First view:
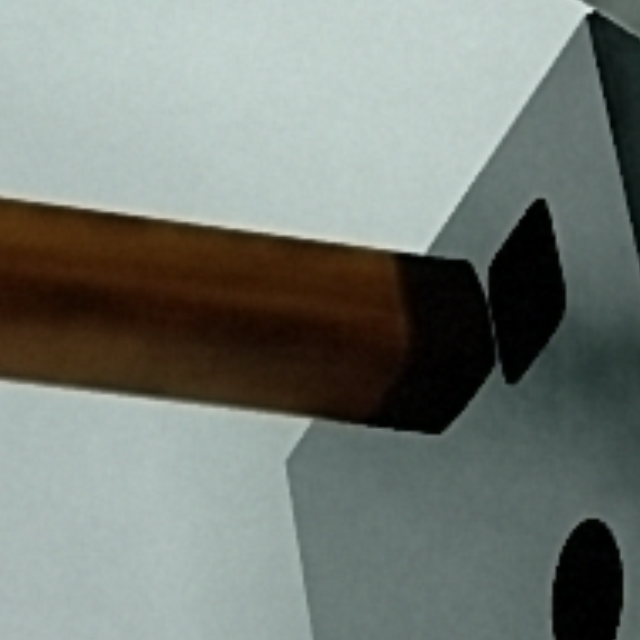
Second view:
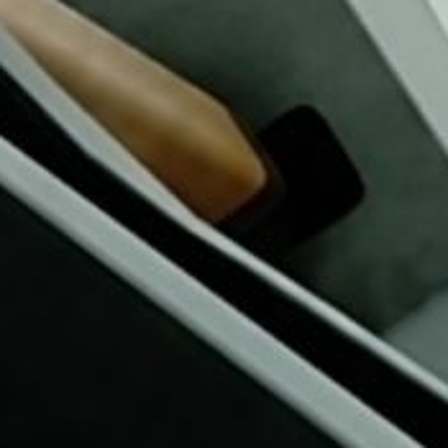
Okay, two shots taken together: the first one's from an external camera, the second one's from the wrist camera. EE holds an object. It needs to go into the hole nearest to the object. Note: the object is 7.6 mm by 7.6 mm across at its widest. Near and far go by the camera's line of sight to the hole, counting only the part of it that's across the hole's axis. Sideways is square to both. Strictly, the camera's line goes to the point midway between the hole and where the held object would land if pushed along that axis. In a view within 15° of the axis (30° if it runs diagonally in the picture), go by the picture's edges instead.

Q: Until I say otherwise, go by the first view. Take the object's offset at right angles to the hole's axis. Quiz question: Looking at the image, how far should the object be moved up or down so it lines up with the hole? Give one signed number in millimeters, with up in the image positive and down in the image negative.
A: +3.4 mm
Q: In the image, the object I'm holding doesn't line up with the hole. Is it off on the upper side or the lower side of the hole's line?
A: lower
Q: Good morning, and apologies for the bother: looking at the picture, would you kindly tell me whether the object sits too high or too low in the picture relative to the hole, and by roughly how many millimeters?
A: Too low, by 3.4 mm
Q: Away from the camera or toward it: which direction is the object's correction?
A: Away from the camera.
